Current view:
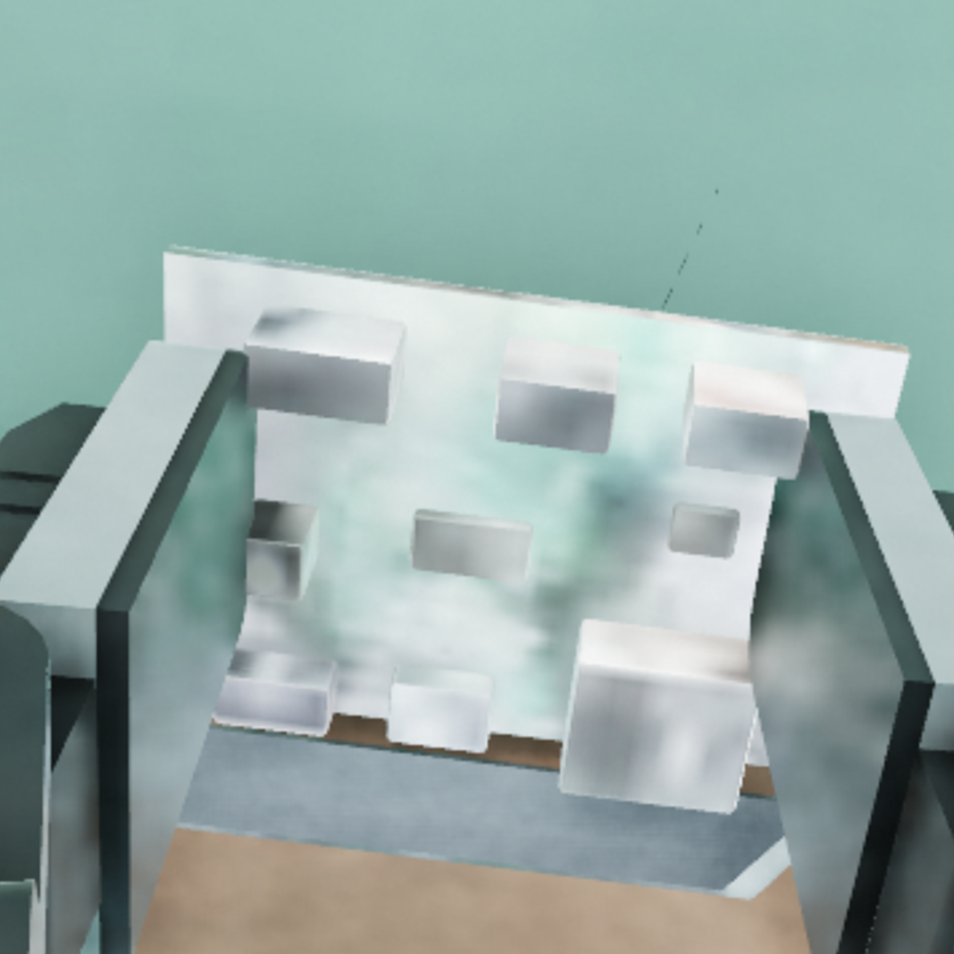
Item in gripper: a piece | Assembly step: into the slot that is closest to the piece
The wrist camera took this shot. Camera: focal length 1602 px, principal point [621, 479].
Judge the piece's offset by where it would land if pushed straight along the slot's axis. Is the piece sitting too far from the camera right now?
Yes
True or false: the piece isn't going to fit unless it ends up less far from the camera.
True
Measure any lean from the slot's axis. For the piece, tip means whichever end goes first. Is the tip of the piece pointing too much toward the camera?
No
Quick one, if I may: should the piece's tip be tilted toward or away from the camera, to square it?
Toward
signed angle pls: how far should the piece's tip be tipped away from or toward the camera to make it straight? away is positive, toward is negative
-3°
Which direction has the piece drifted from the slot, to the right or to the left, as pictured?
It has drifted to the right.
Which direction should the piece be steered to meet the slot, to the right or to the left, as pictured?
It should be steered to the left.
